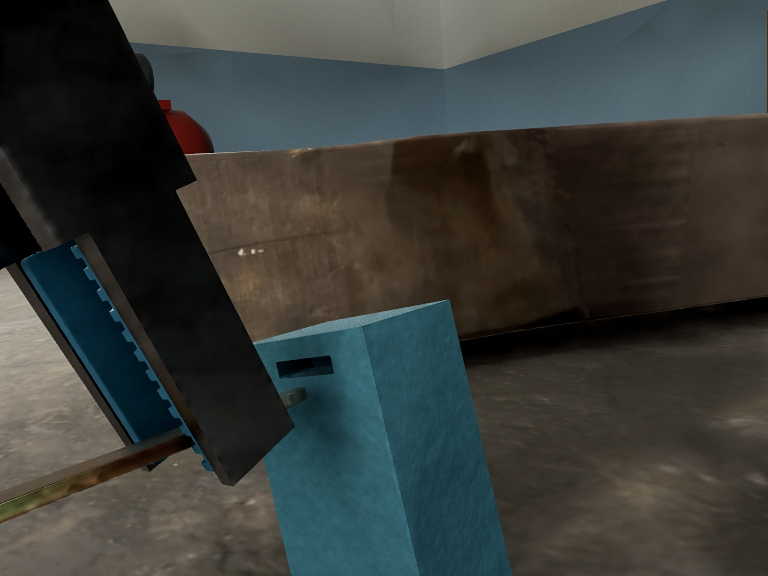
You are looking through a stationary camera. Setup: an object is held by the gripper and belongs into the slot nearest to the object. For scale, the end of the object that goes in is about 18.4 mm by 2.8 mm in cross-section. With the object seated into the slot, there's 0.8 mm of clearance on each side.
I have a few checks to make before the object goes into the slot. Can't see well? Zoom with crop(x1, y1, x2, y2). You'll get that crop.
crop(0, 136, 440, 576)
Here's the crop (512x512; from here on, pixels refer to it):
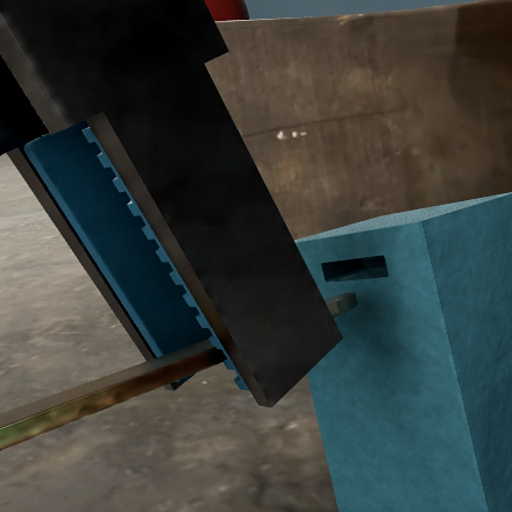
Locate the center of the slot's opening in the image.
(353, 269)
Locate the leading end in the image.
(351, 298)
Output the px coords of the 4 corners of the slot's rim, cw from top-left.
(320, 263), (384, 255), (389, 276), (325, 282)
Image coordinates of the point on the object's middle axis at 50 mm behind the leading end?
(96, 394)
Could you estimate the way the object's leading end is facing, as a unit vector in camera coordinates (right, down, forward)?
[0.66, -0.16, 0.74]
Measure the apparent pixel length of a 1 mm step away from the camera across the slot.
3.2
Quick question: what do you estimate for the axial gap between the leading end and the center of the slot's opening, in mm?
3 mm
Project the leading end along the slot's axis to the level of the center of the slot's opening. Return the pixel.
(360, 294)
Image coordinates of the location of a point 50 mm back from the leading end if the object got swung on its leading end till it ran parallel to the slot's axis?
(98, 395)
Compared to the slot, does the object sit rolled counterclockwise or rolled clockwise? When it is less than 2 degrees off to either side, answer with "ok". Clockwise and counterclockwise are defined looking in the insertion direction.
counterclockwise
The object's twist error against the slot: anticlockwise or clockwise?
The twist error is anticlockwise.
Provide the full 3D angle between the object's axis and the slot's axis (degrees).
1 degree
